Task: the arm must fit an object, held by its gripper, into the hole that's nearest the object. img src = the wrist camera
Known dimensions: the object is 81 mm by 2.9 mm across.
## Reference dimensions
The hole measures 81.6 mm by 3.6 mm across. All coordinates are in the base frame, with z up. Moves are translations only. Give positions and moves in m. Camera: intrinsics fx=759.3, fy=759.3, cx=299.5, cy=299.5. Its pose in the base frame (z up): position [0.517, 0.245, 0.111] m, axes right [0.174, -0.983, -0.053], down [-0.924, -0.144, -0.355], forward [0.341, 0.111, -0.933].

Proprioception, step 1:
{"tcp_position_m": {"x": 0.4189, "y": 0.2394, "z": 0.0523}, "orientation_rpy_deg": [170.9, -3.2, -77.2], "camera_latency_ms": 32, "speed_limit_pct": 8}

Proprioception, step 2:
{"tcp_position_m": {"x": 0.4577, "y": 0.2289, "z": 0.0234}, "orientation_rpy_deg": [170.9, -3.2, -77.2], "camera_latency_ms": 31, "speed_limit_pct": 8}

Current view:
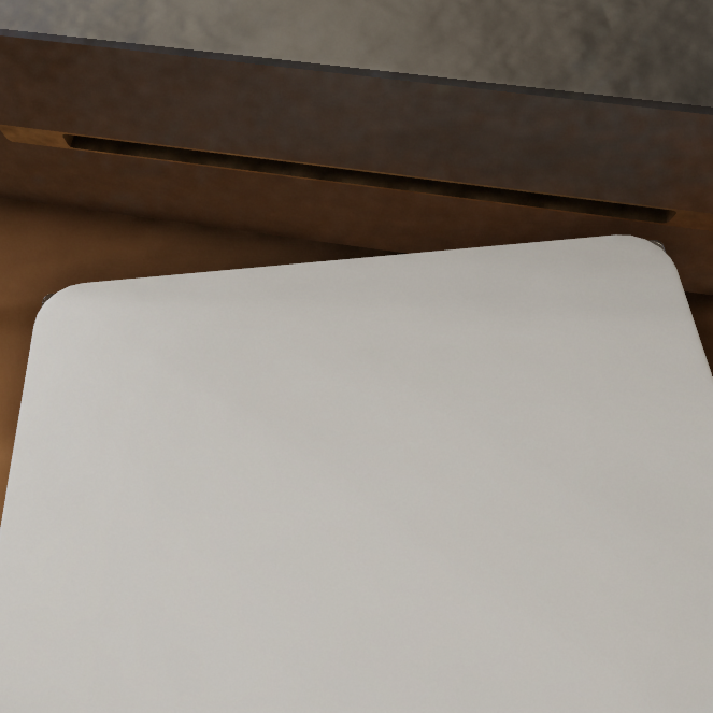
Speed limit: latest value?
8%
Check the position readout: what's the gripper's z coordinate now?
0.0234
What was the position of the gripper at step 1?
{"x": 0.4189, "y": 0.2394, "z": 0.0523}
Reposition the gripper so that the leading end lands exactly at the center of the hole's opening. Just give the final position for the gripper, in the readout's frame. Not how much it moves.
{"x": 0.4696, "y": 0.2289, "z": 0.0254}
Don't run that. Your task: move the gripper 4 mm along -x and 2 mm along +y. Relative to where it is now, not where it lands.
{"x": -0.0040, "y": 0.0020, "z": 0.0000}
